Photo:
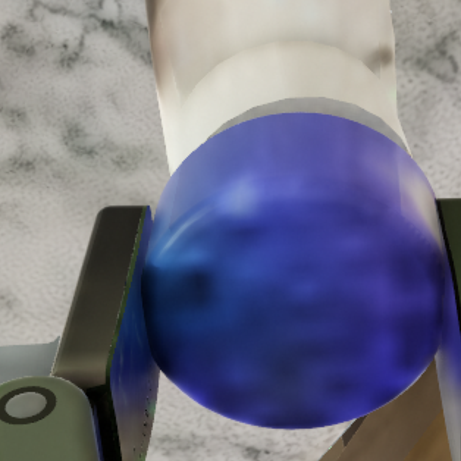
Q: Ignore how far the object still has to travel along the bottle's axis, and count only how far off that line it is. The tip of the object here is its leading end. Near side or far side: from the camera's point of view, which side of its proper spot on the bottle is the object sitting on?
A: Near side
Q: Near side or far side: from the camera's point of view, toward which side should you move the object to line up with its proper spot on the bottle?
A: Far side
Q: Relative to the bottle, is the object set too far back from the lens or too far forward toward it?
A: Too far forward toward the lens, 3.3 mm.
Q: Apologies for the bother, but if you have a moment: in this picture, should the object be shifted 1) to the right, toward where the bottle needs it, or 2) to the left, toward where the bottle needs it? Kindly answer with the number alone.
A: 1
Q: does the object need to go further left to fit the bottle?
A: no
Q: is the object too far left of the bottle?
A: yes
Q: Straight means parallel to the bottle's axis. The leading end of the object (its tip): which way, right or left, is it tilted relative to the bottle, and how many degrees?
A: Right, 8°
